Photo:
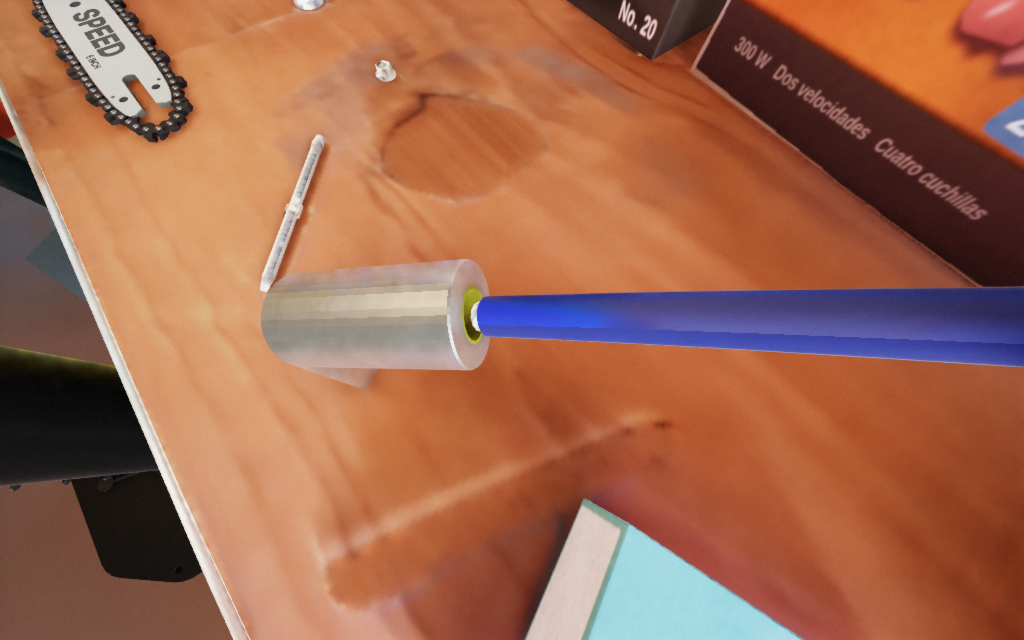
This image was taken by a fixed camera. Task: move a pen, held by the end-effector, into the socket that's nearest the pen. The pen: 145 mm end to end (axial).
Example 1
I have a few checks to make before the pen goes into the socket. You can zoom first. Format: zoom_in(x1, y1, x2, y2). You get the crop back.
zoom_in(420, 180, 650, 410)
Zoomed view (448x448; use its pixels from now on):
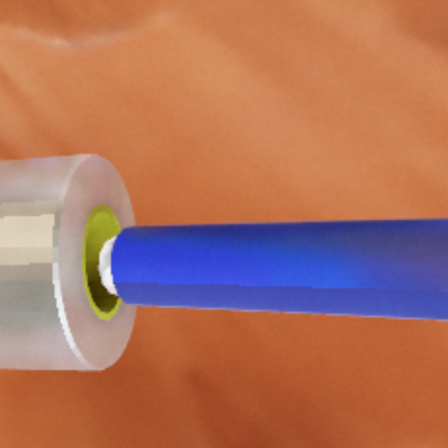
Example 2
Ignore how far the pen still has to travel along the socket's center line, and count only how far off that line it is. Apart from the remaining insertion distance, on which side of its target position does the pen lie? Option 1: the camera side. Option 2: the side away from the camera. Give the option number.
1
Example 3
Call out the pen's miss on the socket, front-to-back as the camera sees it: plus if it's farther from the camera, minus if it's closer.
-5.5 mm
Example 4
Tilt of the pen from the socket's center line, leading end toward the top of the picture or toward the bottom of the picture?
up
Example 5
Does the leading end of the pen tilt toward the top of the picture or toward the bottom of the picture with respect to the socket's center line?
up
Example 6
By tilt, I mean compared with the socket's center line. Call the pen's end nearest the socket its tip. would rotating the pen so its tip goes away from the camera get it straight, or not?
no
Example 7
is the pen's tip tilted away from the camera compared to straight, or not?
yes
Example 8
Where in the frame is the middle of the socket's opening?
(105, 262)
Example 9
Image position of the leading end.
(115, 265)
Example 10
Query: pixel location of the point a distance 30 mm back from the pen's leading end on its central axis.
(372, 270)
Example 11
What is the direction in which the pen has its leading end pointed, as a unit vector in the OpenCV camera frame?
[-0.88, -0.02, 0.48]
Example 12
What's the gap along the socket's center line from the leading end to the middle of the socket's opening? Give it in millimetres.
3.4 mm
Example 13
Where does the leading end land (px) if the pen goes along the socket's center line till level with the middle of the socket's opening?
(88, 266)
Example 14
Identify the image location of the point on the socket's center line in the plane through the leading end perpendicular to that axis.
(130, 261)
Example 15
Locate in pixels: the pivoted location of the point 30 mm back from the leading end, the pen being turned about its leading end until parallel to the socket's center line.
(377, 258)
